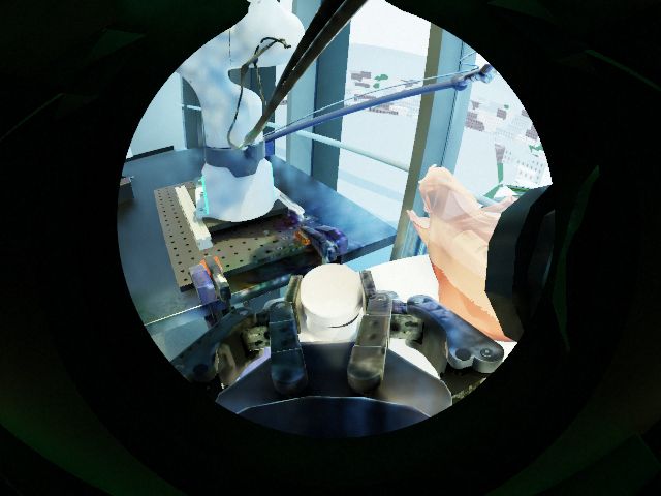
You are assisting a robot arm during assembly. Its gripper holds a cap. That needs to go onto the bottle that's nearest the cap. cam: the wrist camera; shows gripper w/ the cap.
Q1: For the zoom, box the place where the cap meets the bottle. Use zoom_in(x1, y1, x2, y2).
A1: zoom_in(280, 230, 390, 340)
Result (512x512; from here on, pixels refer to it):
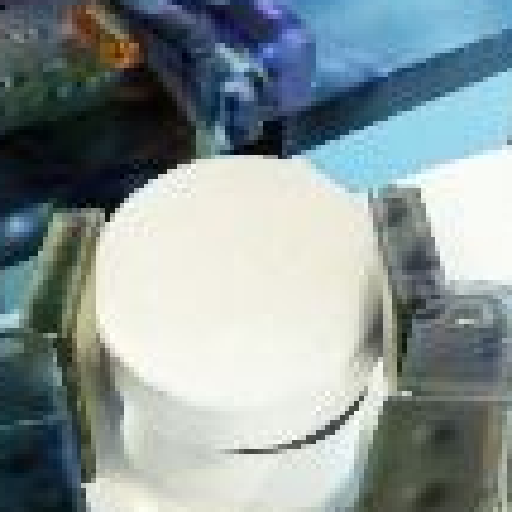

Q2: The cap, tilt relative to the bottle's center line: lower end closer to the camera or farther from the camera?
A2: Farther

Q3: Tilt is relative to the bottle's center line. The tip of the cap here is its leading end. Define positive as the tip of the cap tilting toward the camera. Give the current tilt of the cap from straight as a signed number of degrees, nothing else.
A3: -15

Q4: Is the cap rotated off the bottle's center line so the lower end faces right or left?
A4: Right

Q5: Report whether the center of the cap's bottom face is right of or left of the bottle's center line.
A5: Left
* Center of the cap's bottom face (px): [241, 321]
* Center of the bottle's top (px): [248, 359]
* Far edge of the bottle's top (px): [258, 276]
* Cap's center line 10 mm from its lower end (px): [237, 281]
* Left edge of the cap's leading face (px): [100, 311]
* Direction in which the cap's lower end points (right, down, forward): [0.06, 0.66, 0.75]
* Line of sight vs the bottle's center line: 44°
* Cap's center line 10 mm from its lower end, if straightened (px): [247, 267]
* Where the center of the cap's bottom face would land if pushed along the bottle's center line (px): [237, 358]
